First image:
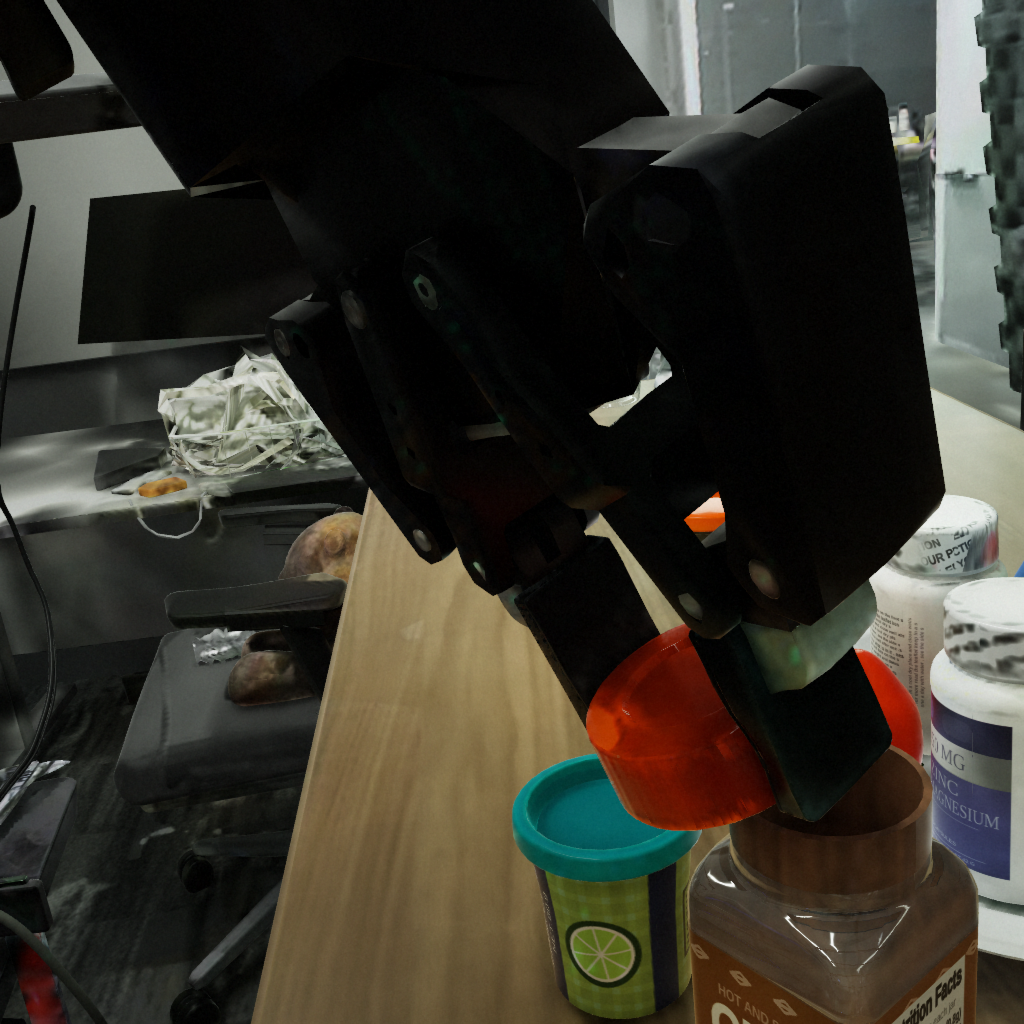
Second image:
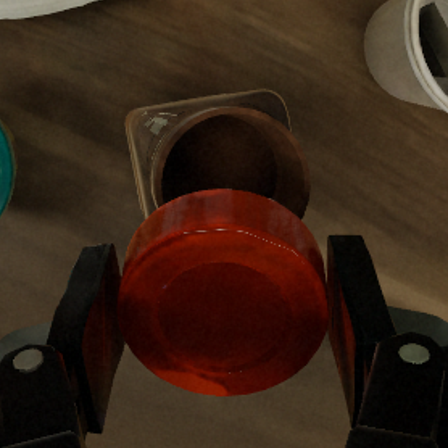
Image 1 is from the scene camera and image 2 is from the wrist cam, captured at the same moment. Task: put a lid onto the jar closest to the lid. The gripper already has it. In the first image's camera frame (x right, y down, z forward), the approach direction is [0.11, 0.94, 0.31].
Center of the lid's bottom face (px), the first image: x=728, y=743
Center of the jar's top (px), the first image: x=827, y=781
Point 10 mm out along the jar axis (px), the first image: x=826, y=734
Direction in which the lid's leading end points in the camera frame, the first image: [0.46, 0.84, 0.29]
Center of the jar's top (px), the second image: x=234, y=185
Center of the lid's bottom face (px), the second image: x=224, y=278
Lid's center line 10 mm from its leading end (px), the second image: x=223, y=305
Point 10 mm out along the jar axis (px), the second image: x=242, y=190
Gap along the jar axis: 13 mm
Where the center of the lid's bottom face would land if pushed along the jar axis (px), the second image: x=215, y=265
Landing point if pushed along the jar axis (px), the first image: x=732, y=807

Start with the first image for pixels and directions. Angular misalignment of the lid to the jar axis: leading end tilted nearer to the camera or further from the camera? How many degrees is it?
5 deg further

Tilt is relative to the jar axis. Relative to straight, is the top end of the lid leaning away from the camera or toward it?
It leans 5 degrees toward the camera.

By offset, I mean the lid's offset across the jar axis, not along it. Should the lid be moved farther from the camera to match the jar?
Yes

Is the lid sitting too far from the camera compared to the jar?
No

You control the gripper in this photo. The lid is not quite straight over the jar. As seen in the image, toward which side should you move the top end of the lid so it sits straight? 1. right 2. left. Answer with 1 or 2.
1

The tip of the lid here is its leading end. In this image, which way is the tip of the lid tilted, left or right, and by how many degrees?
Right, 20 degrees

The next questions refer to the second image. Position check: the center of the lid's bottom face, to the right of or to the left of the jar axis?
Left
